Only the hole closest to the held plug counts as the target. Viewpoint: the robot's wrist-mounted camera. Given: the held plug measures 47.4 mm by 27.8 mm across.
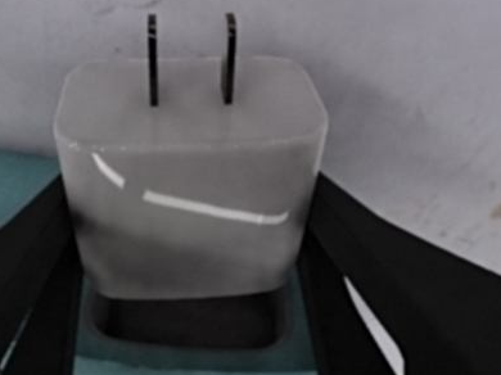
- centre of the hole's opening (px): (189, 299)
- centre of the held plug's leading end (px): (188, 254)
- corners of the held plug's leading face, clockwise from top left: (94, 214), (274, 207), (296, 291), (85, 301)
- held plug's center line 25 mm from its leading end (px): (189, 186)
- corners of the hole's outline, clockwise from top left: (107, 247), (282, 258), (286, 349), (84, 334)
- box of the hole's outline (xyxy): [84, 247, 286, 349]
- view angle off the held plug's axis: 36°
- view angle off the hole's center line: 30°
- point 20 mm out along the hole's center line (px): (188, 258)
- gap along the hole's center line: 18 mm
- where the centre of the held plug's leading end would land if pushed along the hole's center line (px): (189, 291)
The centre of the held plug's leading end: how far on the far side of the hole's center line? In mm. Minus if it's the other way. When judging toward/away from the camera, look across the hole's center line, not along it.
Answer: 3
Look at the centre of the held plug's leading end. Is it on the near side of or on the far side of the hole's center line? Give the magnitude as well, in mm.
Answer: far side, 3 mm
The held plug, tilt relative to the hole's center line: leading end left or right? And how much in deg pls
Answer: left, 1°
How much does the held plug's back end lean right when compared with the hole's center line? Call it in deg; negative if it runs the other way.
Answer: 1
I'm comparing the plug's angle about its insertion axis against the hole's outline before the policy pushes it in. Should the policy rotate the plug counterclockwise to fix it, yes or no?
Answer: No.
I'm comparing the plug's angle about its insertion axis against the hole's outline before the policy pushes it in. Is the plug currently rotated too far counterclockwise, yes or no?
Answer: Yes.
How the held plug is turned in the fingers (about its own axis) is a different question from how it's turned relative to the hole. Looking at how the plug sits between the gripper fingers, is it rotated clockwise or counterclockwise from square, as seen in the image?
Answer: Counterclockwise
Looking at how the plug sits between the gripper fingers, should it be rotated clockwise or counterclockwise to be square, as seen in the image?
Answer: Clockwise
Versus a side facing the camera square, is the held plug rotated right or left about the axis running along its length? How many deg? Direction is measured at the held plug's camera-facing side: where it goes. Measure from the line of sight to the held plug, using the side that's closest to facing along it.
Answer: right, 4°
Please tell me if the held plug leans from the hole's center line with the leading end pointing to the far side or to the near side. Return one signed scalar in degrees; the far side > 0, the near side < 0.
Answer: -1
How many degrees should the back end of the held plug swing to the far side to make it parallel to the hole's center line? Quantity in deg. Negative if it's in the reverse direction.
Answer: -1
